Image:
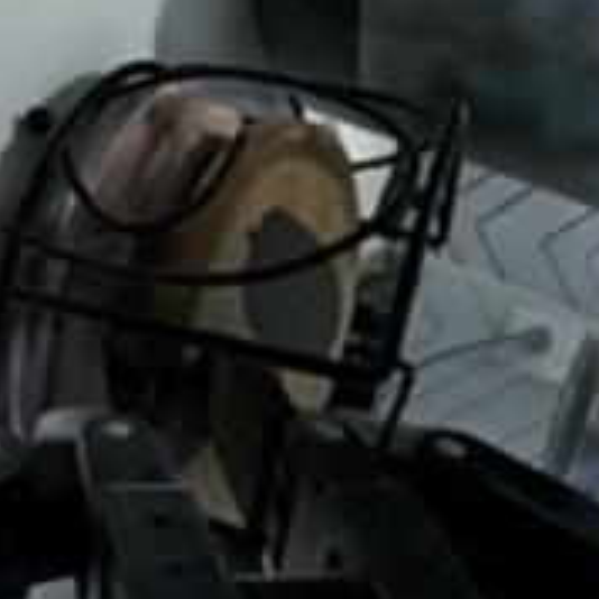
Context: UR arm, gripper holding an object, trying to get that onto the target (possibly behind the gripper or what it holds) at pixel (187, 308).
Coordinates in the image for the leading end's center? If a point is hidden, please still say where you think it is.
(248, 328)
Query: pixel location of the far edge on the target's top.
(230, 322)
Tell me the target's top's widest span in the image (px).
410 px
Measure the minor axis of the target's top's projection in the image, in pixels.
115 px
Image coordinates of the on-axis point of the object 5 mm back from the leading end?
(267, 333)
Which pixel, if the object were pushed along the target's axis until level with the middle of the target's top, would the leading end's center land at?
(187, 309)
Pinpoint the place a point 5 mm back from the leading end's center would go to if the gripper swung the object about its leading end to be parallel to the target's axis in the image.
(268, 334)
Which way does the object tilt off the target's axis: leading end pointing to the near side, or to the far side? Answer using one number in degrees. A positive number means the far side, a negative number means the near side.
11
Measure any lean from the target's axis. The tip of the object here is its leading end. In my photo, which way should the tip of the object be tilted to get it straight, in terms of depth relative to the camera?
Toward the camera
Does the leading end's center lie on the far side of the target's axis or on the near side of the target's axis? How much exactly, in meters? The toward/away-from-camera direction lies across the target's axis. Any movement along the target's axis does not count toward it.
Hard to tell from this view: probably between 0.0100 m to the near side and 0.0040 m to the far side. I'd look again from closer, or from another side.
